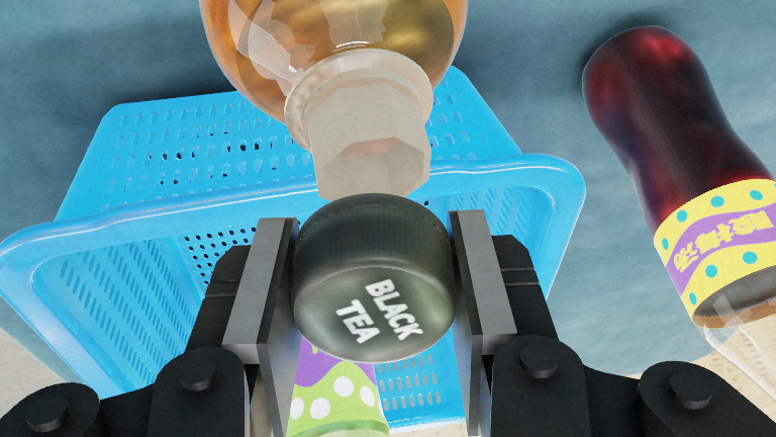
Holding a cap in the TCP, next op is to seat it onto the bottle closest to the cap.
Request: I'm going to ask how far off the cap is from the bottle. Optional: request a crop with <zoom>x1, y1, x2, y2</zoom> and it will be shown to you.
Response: <zoom>130, 40, 490, 400</zoom>
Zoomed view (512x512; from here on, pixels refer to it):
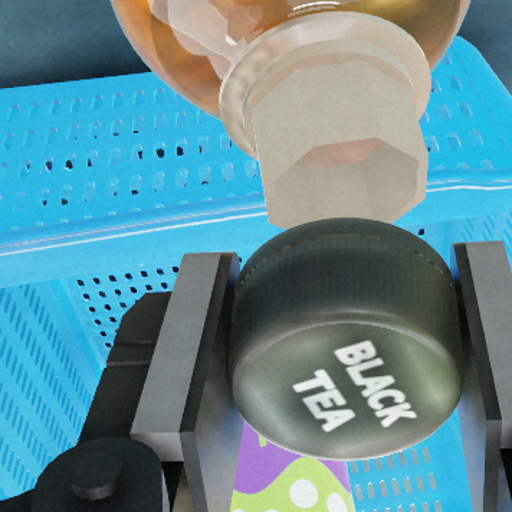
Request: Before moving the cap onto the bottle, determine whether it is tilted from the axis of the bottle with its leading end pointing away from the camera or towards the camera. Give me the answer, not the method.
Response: Away
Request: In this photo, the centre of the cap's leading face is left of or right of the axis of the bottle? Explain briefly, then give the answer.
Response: Leading end at (345, 301), bottle at (347, 189)
Gap along the axis ≈ 15.0 mm
Pushed straight on, it lands at (327, 214)
Its miss has a component of 24.7 px left
Scale that way ≈ 7.04 px/mm
Offset = 24.7 / 7.04 = 3.5 mm
=> Left
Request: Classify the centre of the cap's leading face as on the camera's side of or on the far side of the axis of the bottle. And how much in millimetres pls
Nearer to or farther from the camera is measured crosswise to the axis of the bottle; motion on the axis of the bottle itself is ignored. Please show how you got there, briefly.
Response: Leading end at (345, 301), bottle at (347, 189)
Gap along the axis ≈ 15.0 mm
Pushed straight on, it lands at (327, 214)
Its miss has a component of 19.8 px away from the camera
Scale that way ≈ 4.31 px/mm
Offset = 19.8 / 4.31 = 4.6 mm
=> Far side, 4.6 mm
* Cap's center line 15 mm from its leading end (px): (346, 386)
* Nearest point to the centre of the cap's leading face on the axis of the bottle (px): (367, 277)
